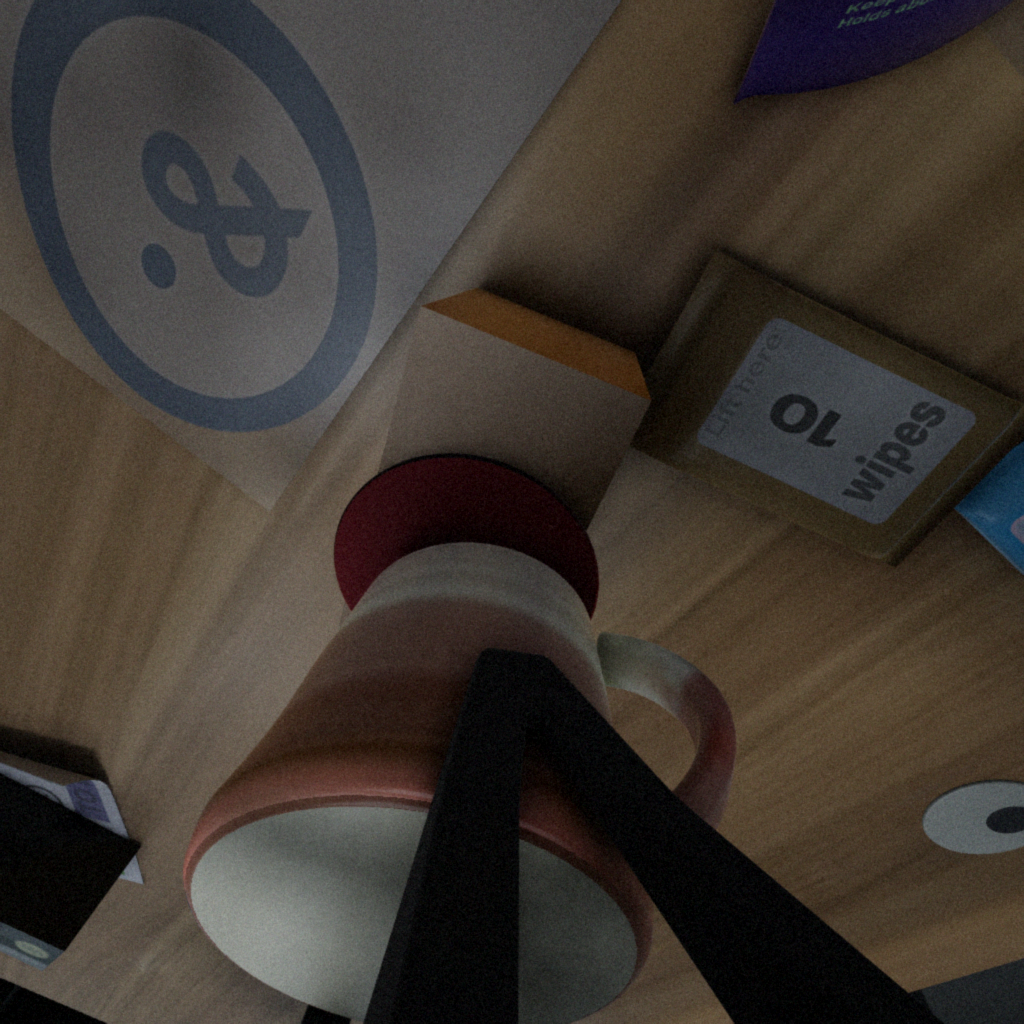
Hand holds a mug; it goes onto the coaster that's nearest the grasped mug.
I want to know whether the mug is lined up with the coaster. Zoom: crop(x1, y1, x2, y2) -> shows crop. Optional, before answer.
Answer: crop(70, 270, 650, 850)
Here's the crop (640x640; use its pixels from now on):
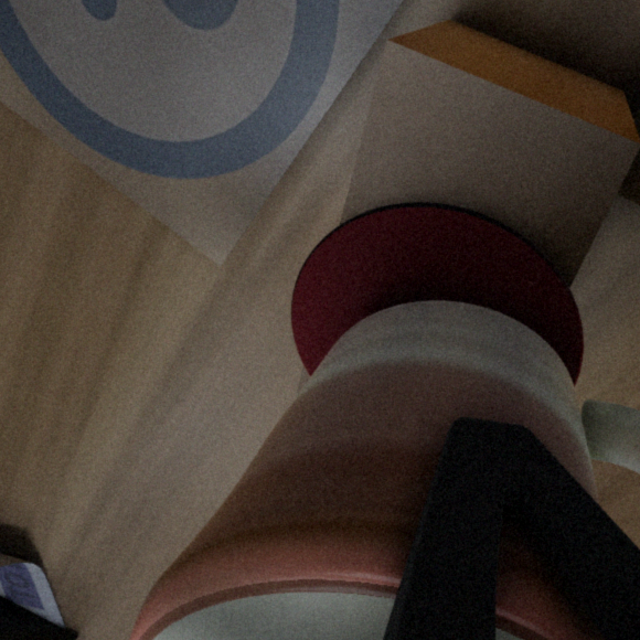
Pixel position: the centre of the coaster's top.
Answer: (433, 344)
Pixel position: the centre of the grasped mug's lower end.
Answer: (448, 406)
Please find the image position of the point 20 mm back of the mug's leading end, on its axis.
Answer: (437, 458)
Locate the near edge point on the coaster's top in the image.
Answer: (474, 212)
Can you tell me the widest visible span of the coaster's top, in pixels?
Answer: 301 px
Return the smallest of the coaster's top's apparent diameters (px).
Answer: 243 px
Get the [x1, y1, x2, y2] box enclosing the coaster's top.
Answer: [290, 204, 583, 455]
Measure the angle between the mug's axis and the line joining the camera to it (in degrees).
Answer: 43°
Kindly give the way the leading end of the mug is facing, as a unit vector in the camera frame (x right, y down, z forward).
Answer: [0.08, -0.47, 0.88]
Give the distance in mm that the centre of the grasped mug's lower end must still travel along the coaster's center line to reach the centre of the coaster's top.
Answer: 13 mm
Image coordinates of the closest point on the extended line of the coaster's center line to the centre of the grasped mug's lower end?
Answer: (422, 371)
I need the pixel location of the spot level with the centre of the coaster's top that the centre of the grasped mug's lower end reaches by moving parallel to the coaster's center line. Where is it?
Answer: (456, 377)
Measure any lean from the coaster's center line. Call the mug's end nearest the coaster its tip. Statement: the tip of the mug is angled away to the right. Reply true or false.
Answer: false
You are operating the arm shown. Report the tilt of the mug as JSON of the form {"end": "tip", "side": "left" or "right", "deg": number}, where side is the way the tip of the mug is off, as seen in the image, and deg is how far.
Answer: {"end": "tip", "side": "left", "deg": 3}
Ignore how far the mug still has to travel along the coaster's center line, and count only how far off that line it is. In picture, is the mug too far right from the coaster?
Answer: Yes
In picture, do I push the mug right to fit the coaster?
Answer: No
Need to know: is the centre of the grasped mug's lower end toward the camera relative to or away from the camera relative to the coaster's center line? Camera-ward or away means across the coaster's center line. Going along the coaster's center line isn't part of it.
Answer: Away
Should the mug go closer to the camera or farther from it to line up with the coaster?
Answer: Closer
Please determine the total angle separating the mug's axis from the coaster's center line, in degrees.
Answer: 3°
